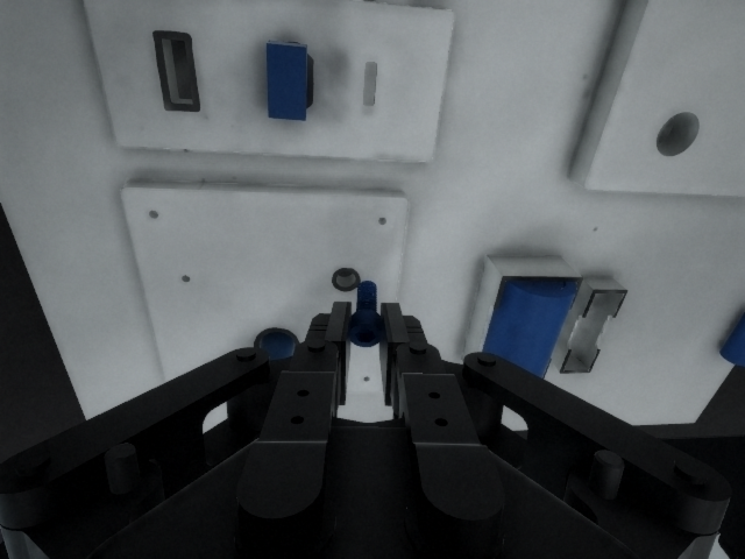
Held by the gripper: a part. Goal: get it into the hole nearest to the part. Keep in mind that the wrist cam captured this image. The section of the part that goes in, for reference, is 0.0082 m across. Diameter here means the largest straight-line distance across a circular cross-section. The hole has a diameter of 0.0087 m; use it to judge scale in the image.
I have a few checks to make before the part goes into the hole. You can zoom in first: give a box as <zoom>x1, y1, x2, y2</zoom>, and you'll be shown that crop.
<zoom>300, 260, 420, 380</zoom>
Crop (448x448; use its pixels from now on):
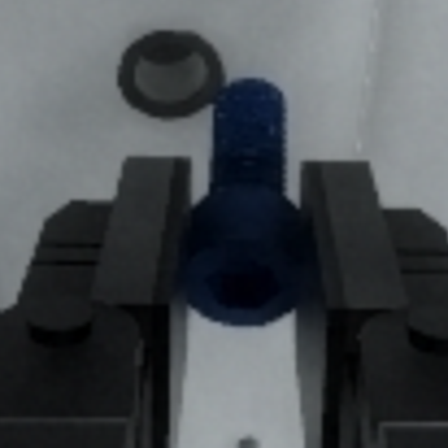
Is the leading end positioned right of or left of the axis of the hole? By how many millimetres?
8.6 mm right
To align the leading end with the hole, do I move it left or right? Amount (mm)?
8.6 mm left
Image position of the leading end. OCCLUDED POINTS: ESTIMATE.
(249, 102)
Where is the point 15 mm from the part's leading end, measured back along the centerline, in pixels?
(246, 192)
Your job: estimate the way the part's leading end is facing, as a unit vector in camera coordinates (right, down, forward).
[0.02, -0.62, 0.78]
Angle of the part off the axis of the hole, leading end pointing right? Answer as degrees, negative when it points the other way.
8
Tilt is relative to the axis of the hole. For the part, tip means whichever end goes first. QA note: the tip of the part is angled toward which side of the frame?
Right
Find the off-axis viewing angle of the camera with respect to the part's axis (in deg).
40
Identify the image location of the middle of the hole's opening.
(170, 75)
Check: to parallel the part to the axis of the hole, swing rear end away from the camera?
No
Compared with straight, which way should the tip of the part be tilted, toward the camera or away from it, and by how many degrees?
Away from the camera, 6°
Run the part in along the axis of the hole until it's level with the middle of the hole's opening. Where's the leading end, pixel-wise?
(240, 52)
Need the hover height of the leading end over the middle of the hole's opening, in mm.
11.3
